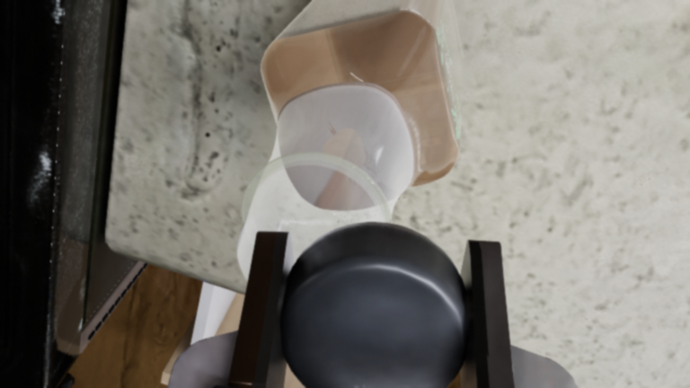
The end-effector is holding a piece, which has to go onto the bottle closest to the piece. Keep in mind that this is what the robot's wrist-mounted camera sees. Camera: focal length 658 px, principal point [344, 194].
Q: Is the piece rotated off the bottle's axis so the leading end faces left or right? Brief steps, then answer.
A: Leading end at [374, 300]
10 mm back along its center line: [373, 326]
If it were straight, that would be at [368, 329]
The difference has a component of 3.3 px right
At about 4.8 px/mm, that's 3.3 / 4.8 = 0.7 mm
Its rear end leans asin(0.7 / 10) = 4° that way, so its leading end points left
Final answer: left
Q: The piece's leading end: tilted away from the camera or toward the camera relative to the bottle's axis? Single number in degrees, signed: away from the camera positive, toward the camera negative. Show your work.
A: Leading end at [374, 300]
10 mm back along its center line: [373, 326]
If it were straight, that would be at [368, 329]
The difference has a component of 4.3 px toward the camera
At about 3.72 px/mm, that's 4.3 / 3.72 = 1.2 mm
Its rear end leans asin(1.2 / 10) = 7° that way, so its leading end points away from the camera
Final answer: +7
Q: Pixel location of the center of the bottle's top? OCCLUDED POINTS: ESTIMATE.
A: [300, 261]
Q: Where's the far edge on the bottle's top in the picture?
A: [287, 312]
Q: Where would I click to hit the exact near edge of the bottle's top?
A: [314, 205]
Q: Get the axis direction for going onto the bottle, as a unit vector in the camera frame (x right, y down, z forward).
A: [0.16, -0.47, 0.87]
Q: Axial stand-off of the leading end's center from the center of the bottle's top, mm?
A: 5.2 mm
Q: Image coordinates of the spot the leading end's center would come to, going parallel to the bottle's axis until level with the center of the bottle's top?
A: [377, 286]
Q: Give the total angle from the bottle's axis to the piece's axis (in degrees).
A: 8°
